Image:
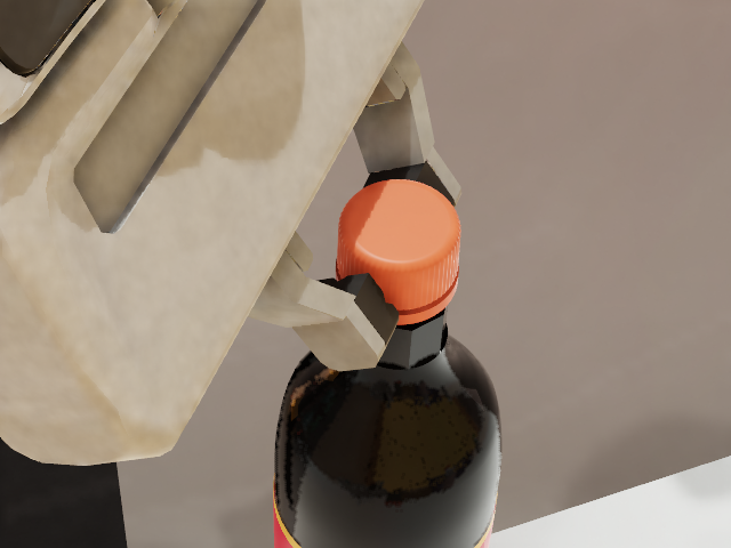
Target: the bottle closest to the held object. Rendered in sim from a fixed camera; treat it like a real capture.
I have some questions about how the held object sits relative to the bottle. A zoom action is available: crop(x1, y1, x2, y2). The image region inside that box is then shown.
crop(320, 200, 520, 400)
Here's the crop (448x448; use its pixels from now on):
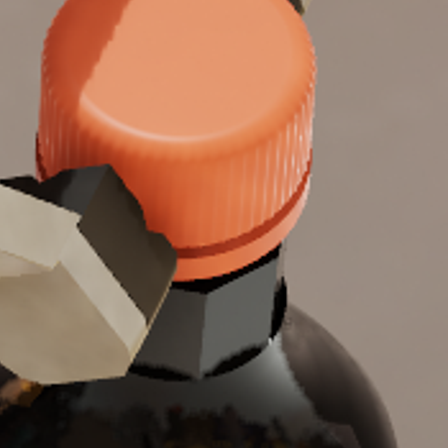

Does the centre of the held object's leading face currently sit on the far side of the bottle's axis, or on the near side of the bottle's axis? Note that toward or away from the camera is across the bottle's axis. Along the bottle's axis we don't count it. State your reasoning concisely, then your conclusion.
Bottom at (172, 173), bottle at (181, 207)
Gap along the axis ≈ 2.2 mm
Pushed straight on, it lands at (171, 186)
Its miss has a component of 20.6 px to the far side
Scale that way ≈ 6.8 px/mm
Offset = 20.6 / 6.8 = 3.0 mm
=> Far side

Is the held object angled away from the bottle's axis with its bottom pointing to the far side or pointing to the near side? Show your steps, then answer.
If it were straight, the held object would be seen about 41° from end-on
It's seen about 38° from end-on
Its top leans 41 - 38 = 3° to the near side, so its bottom points to the far side
=> Far side
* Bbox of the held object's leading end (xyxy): [35, 67, 309, 283]
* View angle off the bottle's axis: 41°
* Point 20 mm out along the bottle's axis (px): (189, 85)
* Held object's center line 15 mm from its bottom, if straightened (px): (178, 81)
